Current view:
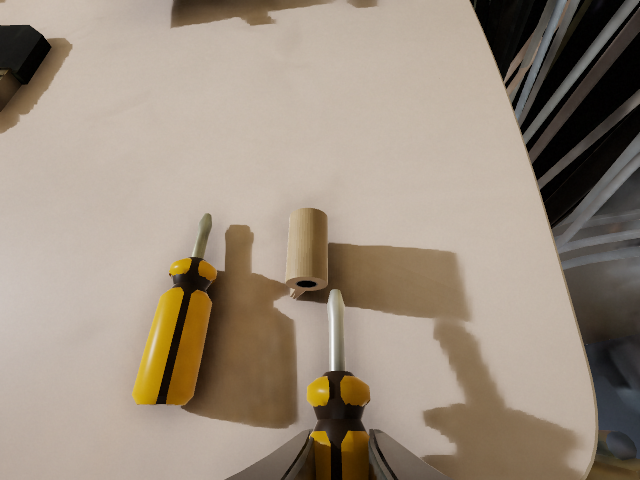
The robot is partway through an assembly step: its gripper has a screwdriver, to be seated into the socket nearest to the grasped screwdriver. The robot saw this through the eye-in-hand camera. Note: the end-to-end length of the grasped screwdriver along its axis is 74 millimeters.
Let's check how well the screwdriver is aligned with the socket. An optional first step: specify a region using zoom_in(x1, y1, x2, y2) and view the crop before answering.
zoom_in(220, 240, 390, 410)
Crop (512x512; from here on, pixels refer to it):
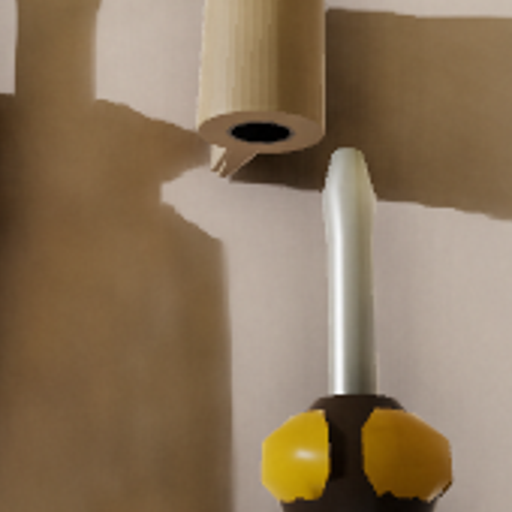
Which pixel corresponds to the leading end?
[347, 154]
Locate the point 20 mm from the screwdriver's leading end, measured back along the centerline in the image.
[353, 349]
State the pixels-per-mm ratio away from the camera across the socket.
3.1
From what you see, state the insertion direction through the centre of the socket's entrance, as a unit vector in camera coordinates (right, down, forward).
[0.01, -0.88, 0.47]
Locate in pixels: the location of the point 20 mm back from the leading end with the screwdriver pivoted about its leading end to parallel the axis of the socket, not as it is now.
[350, 353]
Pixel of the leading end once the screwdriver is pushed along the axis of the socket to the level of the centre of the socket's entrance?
[347, 131]
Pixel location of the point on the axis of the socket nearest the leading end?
[260, 155]
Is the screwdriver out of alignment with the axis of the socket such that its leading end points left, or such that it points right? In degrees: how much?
0.5° left
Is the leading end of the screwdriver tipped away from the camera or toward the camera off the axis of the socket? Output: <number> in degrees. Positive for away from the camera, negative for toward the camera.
6.8
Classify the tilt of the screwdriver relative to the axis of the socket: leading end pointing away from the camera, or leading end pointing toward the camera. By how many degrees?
6.8° away
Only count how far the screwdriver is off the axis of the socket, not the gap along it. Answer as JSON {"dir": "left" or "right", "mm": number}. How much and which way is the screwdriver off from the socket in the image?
{"dir": "right", "mm": 9.4}
